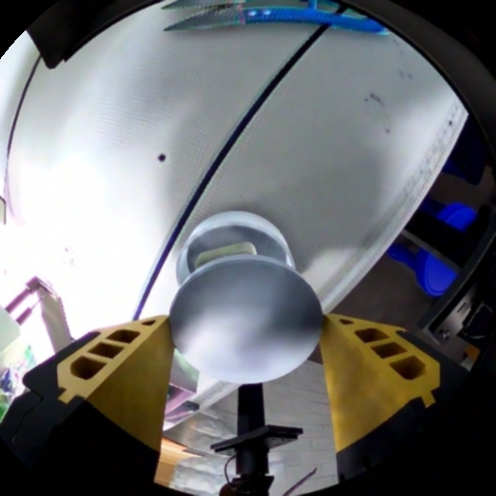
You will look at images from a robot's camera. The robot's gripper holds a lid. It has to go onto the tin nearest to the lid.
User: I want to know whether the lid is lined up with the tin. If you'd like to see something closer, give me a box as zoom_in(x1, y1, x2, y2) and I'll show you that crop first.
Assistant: zoom_in(130, 170, 400, 440)
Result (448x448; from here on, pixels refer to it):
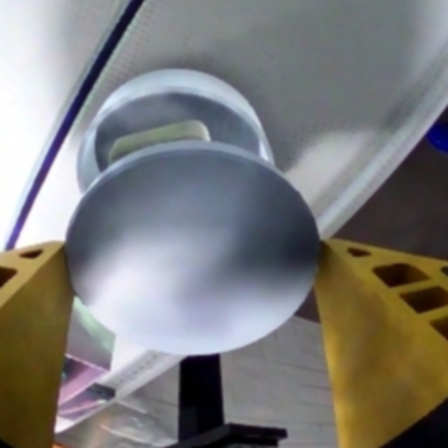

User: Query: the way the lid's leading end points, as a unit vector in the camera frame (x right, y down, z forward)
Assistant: [-0.01, -0.26, 0.97]

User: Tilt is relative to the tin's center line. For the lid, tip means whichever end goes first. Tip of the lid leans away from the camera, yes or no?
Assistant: Yes

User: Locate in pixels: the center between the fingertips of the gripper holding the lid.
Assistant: (192, 258)

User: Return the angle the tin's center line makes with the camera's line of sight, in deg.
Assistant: 33°

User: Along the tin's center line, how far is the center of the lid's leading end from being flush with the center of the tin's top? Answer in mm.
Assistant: 24.9 mm

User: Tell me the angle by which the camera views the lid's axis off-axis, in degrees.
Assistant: 35°

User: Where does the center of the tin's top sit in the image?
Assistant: (174, 183)

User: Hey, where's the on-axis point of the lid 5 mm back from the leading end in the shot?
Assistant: (192, 268)

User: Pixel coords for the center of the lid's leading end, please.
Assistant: (192, 258)

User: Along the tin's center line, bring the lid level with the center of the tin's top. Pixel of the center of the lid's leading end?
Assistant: (192, 205)

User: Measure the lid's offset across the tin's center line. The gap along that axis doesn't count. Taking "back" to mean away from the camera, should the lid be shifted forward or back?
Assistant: forward

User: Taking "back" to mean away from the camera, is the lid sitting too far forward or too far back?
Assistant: too far back
